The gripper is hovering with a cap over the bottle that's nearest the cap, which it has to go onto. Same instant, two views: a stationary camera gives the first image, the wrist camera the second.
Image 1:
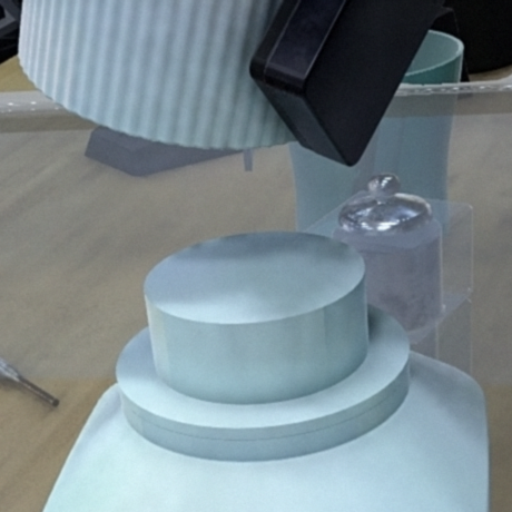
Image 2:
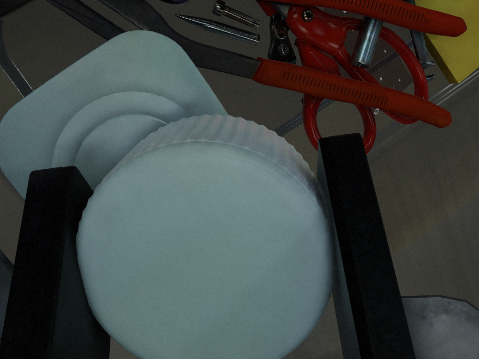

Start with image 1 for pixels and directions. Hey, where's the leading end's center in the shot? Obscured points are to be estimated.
[179, 75]
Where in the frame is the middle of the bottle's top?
[253, 274]
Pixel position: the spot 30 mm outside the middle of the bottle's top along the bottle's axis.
[229, 33]
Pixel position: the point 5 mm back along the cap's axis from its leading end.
[186, 36]
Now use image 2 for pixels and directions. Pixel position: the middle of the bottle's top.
[137, 179]
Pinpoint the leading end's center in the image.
[216, 220]
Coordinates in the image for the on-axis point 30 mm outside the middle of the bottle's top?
[145, 215]
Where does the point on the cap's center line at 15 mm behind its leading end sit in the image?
[207, 255]
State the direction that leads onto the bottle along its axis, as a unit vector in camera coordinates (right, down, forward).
[-0.24, -0.20, 0.95]
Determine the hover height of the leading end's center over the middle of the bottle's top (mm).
22.7
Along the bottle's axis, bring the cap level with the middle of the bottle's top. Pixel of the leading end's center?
[197, 193]
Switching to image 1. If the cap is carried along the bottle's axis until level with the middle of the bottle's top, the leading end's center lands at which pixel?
[199, 243]
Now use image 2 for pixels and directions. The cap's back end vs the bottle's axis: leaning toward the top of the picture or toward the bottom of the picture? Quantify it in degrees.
5° down
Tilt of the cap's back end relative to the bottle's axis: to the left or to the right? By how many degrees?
17° left
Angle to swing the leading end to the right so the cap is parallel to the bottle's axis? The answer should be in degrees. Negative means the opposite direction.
-17
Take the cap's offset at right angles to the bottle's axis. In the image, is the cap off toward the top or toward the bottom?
Bottom
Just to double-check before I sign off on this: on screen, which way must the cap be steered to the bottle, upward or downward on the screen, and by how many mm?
Upward, 3.9 mm
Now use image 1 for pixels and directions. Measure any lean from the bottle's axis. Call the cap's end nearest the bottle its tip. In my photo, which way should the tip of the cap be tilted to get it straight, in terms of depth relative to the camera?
Toward the camera
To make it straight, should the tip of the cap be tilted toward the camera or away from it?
The tip should be tilted 9° toward the camera.
